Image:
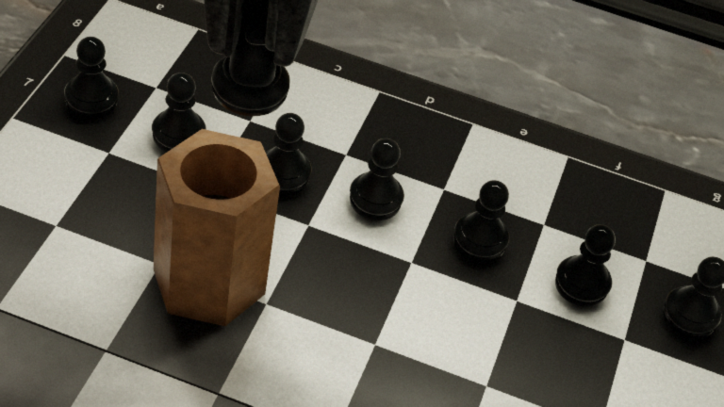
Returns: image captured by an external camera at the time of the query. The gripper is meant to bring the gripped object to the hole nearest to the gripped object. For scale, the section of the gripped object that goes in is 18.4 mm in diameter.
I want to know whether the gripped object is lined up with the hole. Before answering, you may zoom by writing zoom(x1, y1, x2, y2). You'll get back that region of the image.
zoom(80, 0, 390, 310)
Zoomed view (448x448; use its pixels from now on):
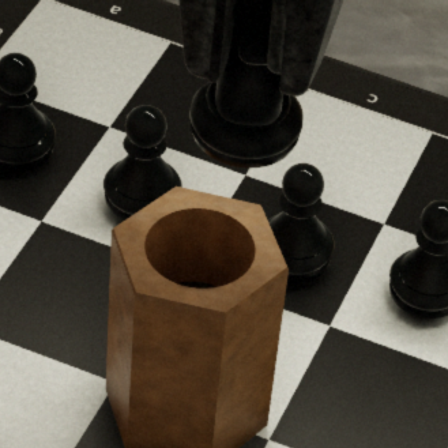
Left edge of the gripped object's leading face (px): [190, 127]
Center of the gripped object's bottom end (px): [244, 133]
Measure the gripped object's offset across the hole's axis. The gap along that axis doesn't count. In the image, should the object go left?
Yes
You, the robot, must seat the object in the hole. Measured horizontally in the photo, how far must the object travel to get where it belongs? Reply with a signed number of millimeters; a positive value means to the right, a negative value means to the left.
-5.6 mm
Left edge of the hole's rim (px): [144, 242]
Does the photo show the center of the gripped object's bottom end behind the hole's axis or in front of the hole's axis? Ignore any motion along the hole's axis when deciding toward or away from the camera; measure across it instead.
Behind
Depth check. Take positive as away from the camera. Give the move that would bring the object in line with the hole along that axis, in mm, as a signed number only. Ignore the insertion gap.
-2.2
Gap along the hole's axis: 25.6 mm
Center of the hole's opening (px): [200, 247]
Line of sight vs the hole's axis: 44 degrees
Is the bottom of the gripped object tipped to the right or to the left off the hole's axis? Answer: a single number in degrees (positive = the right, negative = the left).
-1
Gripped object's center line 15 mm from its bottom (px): [252, 64]
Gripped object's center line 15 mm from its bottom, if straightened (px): [251, 64]
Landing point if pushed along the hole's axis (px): [233, 241]
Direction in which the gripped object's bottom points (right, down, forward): [-0.15, 0.68, 0.72]
